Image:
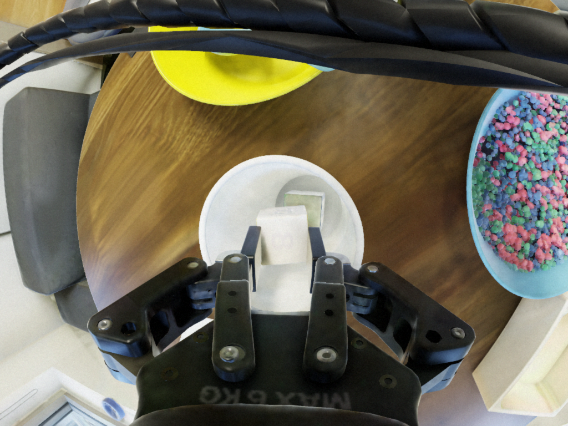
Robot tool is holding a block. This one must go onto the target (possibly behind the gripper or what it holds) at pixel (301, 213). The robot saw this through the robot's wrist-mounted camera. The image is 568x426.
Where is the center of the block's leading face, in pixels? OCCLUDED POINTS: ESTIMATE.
(284, 227)
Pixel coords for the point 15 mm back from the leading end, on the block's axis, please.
(284, 234)
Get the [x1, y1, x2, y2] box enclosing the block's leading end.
[260, 204, 307, 249]
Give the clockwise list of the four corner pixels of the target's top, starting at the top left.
(283, 193), (322, 196), (319, 234), (282, 230)
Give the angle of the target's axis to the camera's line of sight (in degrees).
15
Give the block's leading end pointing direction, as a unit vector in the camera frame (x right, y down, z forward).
[0.02, -0.22, 0.98]
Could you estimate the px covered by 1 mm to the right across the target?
1.3
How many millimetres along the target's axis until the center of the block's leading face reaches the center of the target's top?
Unclear when looking along the axis: about 24 to 47 mm. A side view would settle it.
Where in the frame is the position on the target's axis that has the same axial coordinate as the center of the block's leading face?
(293, 222)
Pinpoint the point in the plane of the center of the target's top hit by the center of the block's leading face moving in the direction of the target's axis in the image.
(294, 218)
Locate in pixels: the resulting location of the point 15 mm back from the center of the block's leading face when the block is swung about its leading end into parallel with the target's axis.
(278, 233)
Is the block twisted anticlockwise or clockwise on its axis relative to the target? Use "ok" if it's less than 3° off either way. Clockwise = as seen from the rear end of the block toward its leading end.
anticlockwise
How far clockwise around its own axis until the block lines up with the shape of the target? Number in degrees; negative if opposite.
+7
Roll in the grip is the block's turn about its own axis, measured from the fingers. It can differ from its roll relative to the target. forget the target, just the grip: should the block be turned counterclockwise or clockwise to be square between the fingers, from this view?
clockwise
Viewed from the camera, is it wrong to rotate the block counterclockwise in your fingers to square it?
Yes
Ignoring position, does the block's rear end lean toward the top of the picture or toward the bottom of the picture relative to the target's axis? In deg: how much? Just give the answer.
2° down
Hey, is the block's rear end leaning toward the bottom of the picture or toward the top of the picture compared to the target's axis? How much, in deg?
2° down
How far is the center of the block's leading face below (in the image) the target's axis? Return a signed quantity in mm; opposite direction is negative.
+3.7
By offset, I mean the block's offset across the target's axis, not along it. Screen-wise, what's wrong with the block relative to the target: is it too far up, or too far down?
It's too far down on the screen.
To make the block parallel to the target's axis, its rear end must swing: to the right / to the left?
left
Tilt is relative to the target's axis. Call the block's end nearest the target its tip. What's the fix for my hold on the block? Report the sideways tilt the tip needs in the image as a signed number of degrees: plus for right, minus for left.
12°
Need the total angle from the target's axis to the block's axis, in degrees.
12
